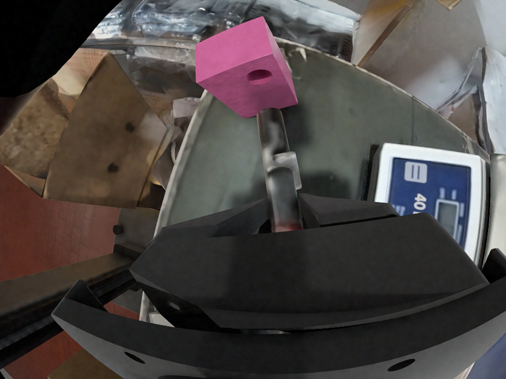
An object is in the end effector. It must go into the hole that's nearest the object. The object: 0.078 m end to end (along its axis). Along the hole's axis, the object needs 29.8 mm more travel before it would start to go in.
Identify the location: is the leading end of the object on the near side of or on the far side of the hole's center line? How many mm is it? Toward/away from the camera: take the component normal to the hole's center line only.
0 mm
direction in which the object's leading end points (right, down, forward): [-0.13, -0.96, 0.24]
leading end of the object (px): [269, 114]
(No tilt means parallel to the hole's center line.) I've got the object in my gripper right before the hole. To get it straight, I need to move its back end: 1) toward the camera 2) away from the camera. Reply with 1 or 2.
2
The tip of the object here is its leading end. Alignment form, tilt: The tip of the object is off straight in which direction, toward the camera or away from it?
The tip is off straight by 10° away from the camera.
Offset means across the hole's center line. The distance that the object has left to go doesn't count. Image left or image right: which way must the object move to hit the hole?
Image left
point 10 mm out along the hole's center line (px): [261, 89]
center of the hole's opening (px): [259, 77]
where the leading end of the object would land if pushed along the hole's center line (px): [262, 77]
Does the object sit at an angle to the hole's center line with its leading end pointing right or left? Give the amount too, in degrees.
right, 1°
